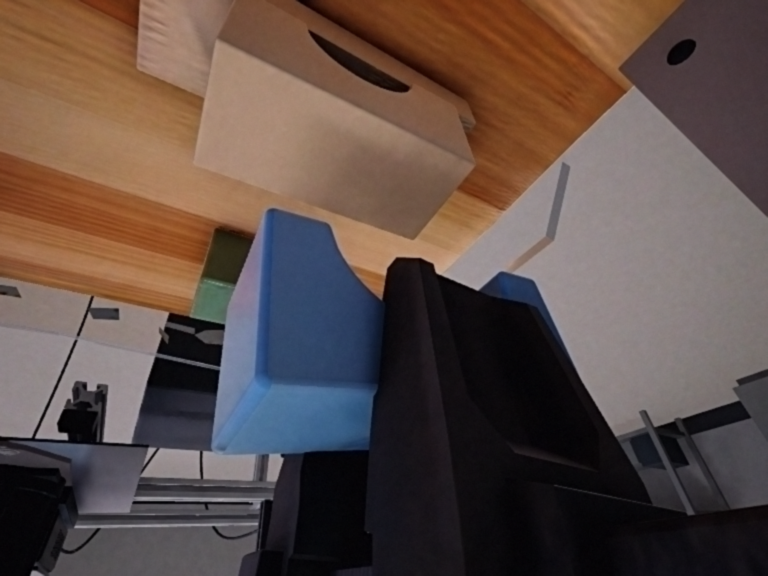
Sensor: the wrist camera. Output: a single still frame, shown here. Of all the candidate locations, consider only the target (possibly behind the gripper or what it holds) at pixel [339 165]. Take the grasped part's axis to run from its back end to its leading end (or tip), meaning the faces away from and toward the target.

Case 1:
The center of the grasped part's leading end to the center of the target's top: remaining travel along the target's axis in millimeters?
29.8 mm
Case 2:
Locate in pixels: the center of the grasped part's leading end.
(389, 290)
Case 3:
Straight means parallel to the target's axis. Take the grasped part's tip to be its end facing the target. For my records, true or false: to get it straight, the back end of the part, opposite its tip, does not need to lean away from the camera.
True
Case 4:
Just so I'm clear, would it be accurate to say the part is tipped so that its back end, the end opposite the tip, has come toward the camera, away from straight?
No
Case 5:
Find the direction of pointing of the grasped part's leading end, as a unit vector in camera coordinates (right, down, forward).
[-0.15, -0.81, 0.57]
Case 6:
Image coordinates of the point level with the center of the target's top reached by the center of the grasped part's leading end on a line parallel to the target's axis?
(380, 200)
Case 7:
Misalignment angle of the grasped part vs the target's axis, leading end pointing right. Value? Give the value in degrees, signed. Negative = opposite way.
-4
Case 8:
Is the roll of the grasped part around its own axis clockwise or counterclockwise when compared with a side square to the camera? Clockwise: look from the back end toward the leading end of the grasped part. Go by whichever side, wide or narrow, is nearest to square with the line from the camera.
clockwise
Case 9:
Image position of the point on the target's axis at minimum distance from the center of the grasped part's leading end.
(339, 258)
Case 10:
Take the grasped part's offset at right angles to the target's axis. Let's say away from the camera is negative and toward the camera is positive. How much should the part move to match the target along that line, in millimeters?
+11.0 mm
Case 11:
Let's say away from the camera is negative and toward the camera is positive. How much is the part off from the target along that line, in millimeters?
-11.0 mm
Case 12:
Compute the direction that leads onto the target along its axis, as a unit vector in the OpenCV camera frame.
[-0.07, -0.79, 0.61]
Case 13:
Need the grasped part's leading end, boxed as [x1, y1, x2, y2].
[227, 202, 535, 338]
